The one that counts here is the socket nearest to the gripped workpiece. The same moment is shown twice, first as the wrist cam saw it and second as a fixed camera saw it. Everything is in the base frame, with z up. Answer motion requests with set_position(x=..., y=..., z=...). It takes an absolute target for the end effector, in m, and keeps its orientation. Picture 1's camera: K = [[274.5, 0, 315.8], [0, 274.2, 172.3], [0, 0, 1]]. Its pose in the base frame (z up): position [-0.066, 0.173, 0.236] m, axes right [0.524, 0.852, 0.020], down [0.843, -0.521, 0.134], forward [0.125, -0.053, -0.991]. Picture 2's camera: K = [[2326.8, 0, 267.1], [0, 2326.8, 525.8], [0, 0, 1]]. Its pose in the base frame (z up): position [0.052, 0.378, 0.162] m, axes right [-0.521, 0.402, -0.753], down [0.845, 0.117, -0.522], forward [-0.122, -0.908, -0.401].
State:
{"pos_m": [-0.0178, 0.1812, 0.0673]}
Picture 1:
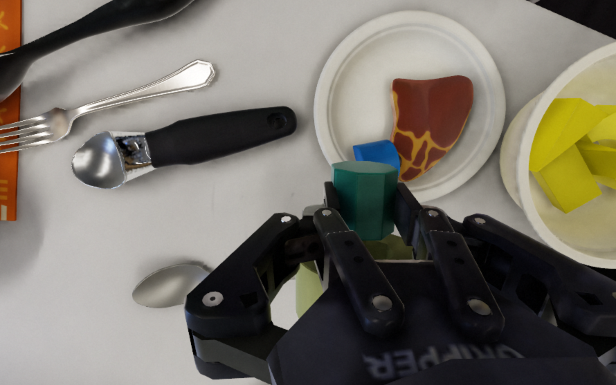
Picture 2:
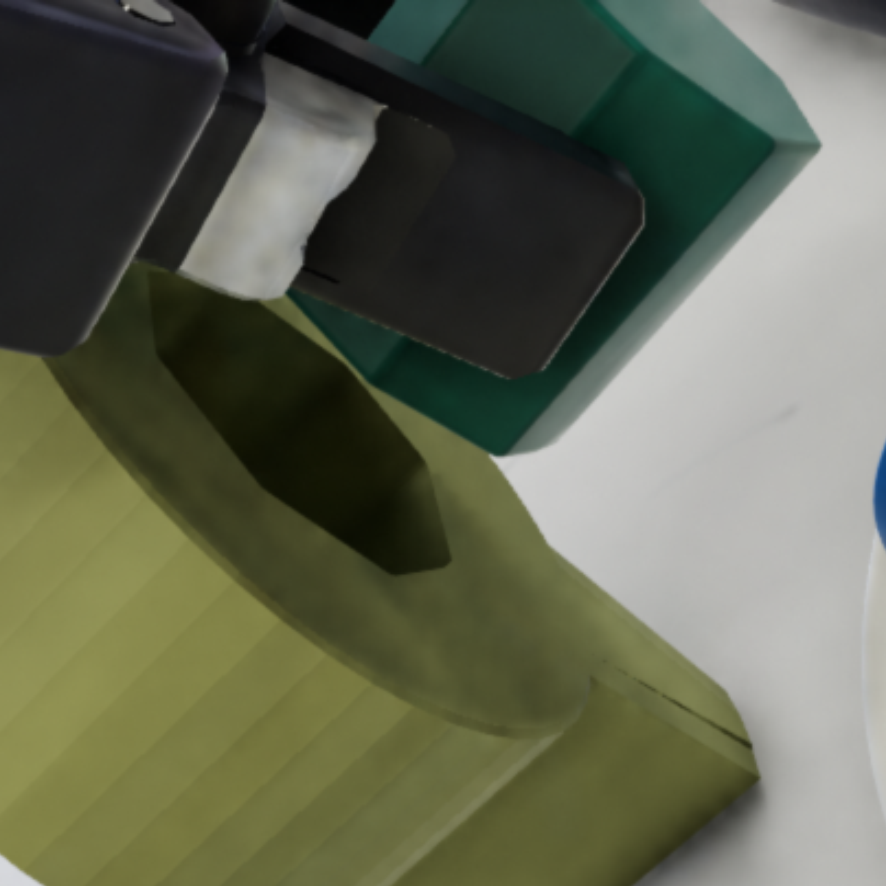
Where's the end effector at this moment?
[-0.0178, 0.1812, 0.0673]
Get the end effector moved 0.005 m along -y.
set_position(x=-0.0178, y=0.1762, z=0.0673)
